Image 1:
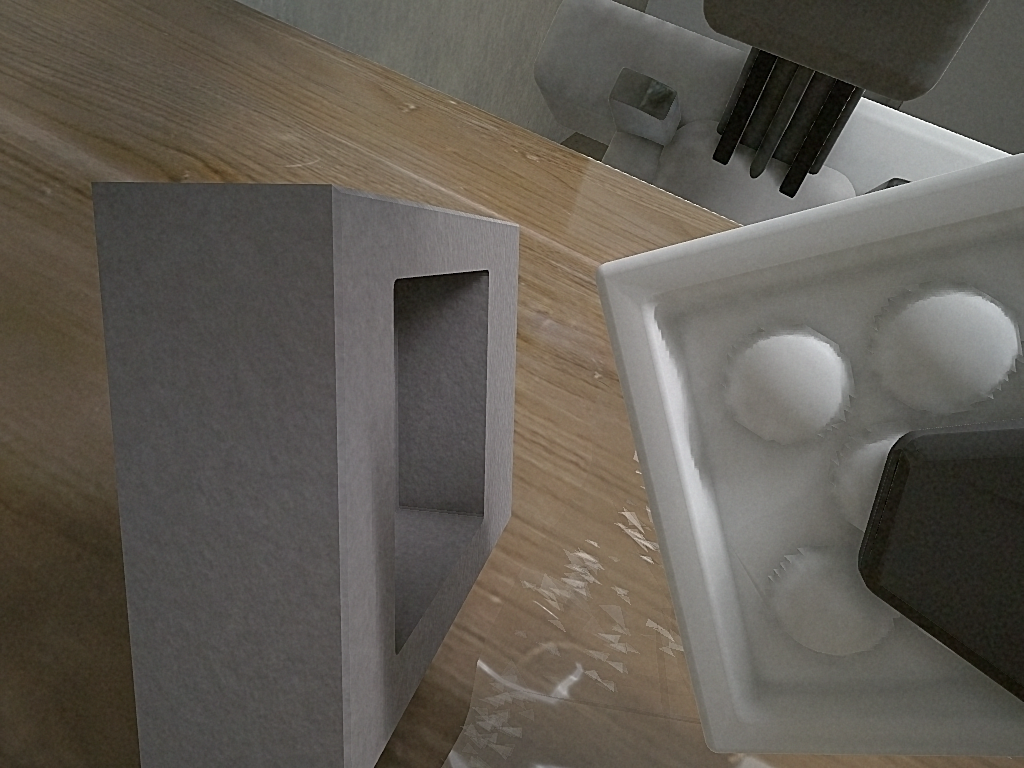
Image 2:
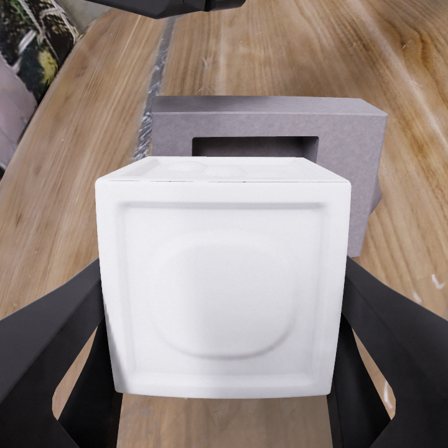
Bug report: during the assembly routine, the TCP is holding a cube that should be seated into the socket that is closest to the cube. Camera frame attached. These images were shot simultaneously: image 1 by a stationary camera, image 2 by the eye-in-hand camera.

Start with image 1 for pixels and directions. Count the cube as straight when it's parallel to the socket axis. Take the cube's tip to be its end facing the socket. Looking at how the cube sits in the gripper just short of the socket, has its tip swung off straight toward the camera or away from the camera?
Its tip has swung 12.9° away from the camera.

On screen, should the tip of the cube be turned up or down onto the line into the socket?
up

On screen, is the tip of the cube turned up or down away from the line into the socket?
down

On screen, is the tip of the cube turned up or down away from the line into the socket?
down

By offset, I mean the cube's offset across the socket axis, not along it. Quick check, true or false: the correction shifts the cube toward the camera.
False

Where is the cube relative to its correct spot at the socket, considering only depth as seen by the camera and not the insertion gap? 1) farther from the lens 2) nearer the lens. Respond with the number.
2

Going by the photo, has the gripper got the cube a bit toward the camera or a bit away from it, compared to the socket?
A bit toward the camera, 18.6 mm.
